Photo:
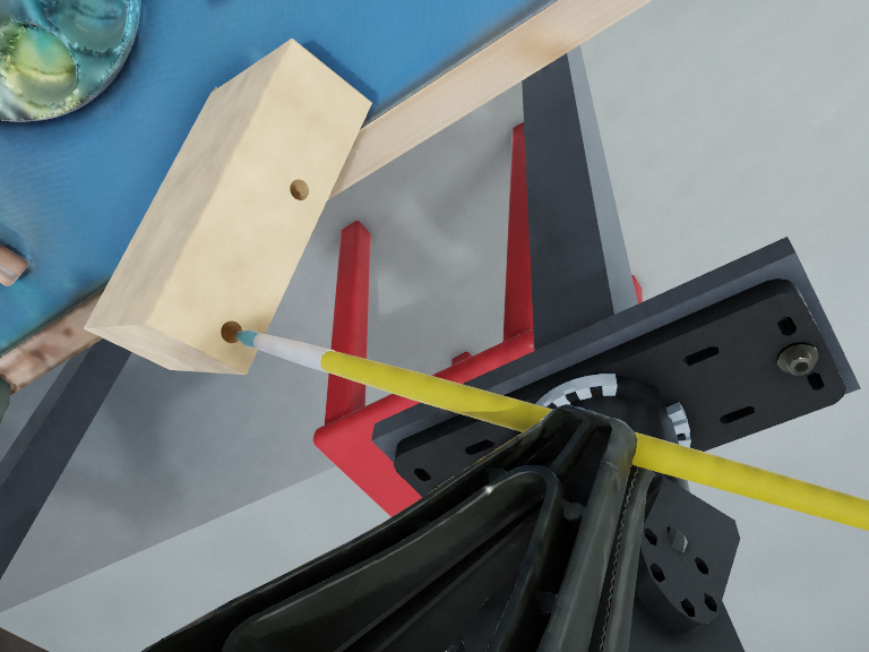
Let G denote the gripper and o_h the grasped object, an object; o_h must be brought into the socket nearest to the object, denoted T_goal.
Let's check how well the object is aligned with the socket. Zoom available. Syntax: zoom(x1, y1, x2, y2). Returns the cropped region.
zoom(180, 260, 300, 380)
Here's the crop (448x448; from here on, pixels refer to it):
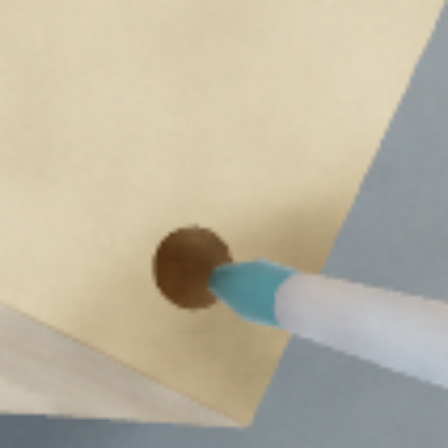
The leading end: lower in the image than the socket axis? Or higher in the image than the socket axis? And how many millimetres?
lower, 0.9 mm
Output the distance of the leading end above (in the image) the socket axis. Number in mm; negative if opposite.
-0.9
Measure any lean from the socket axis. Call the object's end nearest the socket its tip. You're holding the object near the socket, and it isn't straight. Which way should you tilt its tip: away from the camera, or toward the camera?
away
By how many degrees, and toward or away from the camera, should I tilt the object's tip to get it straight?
4 degrees, away from the camera.
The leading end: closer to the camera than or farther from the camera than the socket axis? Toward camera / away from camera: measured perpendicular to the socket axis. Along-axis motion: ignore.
farther
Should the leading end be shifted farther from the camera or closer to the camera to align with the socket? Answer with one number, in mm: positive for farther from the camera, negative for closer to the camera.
-1.3
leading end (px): (219, 280)
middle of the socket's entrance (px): (193, 267)
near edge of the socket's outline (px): (152, 269)
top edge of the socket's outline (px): (191, 225)
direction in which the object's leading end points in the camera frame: [-0.66, -0.13, 0.74]
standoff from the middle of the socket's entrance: 1.6 mm
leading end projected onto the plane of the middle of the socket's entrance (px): (210, 280)
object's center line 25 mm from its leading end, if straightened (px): (374, 275)
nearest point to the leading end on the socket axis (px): (202, 267)
